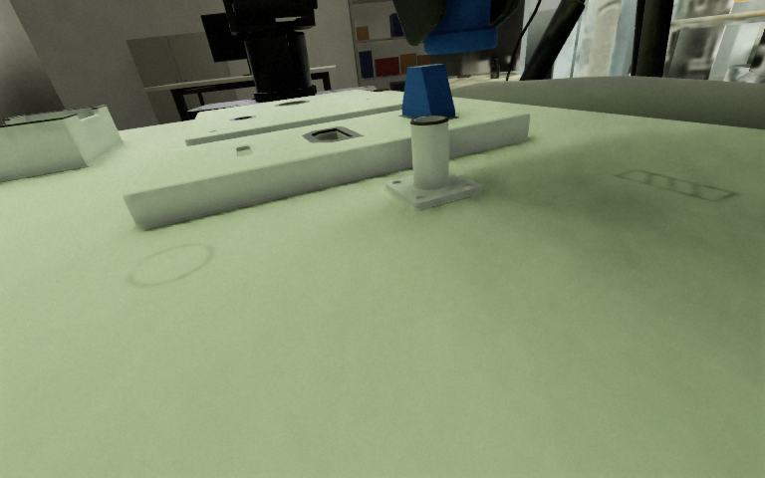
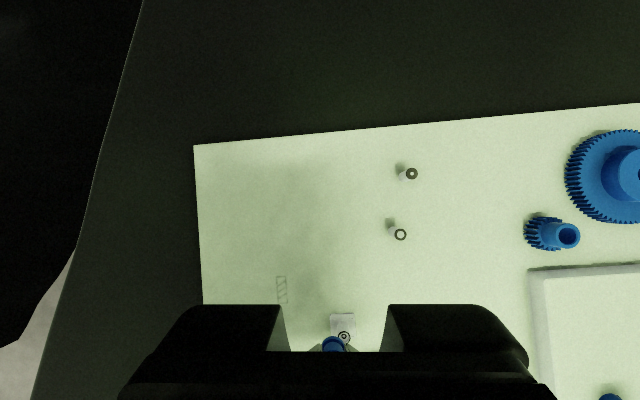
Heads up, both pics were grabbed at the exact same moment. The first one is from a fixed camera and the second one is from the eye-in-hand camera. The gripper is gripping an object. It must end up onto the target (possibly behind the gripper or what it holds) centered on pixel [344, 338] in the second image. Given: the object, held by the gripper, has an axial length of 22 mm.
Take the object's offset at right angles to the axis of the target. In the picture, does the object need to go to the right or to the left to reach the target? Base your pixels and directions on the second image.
It needs to go to the right.
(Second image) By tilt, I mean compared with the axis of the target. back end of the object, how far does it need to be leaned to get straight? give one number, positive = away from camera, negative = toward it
+2°
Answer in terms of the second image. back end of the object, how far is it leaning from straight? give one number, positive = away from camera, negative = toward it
-2°
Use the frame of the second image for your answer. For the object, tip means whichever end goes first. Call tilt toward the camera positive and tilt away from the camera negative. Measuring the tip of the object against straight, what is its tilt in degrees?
-2°
